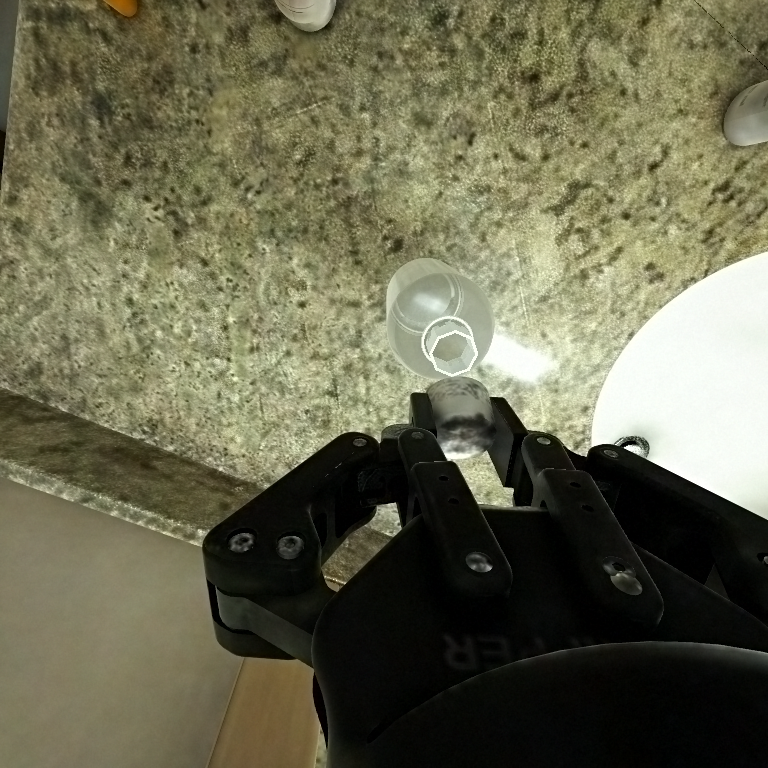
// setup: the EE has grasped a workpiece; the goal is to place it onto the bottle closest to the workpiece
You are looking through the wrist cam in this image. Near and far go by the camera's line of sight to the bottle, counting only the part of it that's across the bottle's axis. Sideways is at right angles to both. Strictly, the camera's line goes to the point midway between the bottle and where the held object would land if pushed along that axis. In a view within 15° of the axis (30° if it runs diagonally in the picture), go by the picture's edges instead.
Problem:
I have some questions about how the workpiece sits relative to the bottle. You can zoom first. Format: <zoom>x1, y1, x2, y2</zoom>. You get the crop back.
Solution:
<zoom>320, 260, 520, 460</zoom>
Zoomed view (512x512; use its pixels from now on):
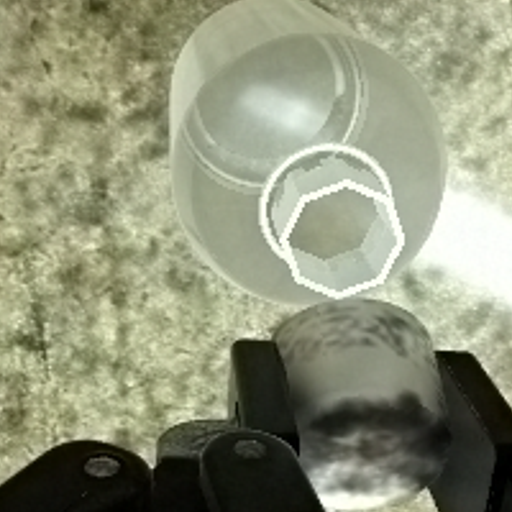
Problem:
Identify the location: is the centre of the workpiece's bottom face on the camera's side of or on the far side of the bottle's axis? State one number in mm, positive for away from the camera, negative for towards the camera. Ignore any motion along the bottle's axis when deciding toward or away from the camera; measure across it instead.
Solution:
+12.2
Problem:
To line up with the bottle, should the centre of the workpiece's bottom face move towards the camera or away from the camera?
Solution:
towards
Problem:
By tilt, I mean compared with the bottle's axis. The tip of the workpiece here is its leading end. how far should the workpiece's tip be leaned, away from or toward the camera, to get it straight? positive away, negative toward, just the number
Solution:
+19°
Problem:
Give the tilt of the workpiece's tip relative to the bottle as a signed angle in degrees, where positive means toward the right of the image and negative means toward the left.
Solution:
+11°
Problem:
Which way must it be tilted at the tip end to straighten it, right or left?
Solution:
left
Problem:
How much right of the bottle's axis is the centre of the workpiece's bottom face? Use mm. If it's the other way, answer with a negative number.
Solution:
-7.7
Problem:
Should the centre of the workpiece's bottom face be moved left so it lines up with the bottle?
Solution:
no
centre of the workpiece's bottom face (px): (347, 359)
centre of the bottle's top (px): (342, 240)
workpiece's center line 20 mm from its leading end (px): (360, 451)
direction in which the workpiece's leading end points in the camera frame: [0.03, -0.69, 0.73]
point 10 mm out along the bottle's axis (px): (351, 257)
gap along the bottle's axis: 22.1 mm
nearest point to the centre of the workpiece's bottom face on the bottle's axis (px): (363, 280)
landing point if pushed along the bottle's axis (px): (329, 312)
